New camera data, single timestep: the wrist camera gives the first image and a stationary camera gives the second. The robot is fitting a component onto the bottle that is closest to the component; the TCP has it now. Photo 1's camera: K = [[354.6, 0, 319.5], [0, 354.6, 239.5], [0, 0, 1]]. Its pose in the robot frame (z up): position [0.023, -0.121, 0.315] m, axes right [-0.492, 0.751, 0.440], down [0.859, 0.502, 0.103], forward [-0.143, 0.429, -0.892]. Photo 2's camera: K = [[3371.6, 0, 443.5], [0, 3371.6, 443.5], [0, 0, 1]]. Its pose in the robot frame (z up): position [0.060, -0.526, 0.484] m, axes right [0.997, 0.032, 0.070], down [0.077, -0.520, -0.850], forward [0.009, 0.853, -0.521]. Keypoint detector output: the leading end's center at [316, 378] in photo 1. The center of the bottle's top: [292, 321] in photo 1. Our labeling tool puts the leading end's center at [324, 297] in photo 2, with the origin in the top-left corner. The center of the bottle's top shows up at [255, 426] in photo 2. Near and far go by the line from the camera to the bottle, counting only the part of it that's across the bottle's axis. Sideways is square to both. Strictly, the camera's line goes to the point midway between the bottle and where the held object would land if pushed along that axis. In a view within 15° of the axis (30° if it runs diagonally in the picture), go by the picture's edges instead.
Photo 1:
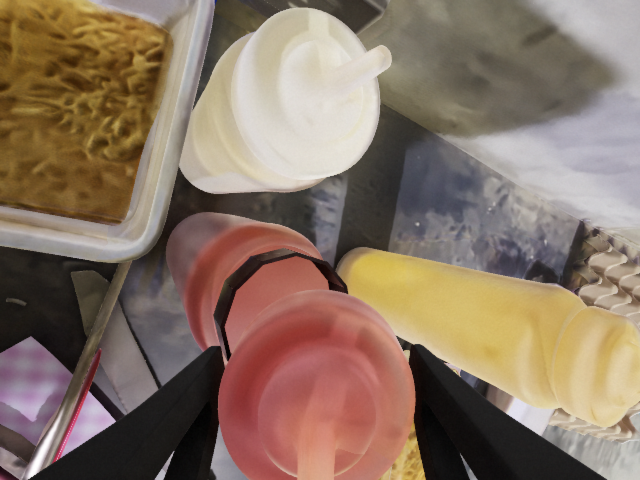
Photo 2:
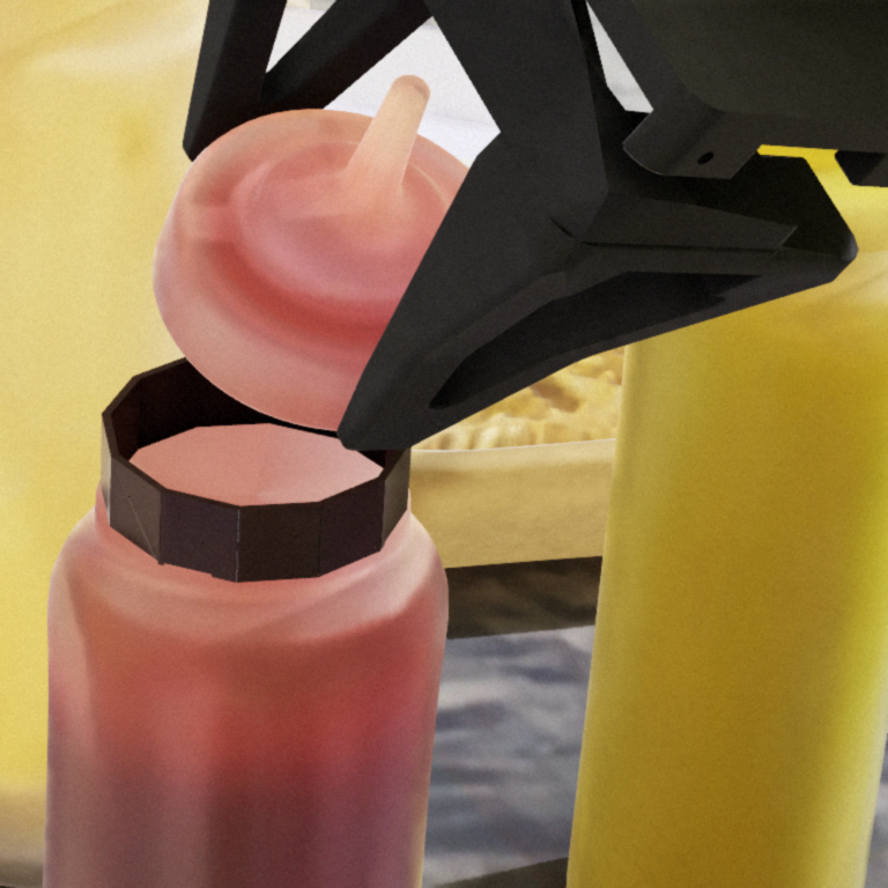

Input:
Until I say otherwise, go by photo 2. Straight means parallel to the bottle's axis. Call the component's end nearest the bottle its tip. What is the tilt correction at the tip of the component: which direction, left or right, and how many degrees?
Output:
Right, 12°
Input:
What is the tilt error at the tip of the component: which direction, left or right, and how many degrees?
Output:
Left, 12°
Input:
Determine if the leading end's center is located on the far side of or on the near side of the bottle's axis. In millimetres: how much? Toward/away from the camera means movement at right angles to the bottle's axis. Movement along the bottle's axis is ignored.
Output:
far side, 5.4 mm
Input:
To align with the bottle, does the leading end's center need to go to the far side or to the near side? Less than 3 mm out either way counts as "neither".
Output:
near side
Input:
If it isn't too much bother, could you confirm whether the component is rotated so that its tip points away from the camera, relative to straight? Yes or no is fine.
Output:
Yes
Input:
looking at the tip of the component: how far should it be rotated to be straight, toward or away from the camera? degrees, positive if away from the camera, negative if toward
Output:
-23°
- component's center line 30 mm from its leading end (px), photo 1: [315, 444]
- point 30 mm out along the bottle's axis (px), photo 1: [331, 354]
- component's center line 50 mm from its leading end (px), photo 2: [409, 100]
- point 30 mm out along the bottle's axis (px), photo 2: [263, 263]
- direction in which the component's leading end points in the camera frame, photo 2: [-0.28, 0.55, 0.79]
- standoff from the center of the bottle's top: 21.4 mm
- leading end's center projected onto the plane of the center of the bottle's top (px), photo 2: [317, 412]
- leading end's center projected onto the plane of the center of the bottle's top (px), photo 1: [291, 351]
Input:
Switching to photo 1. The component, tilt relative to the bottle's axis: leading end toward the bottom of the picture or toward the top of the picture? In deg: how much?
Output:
up, 18 degrees
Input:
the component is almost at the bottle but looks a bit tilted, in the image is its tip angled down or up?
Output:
its tip is angled up.
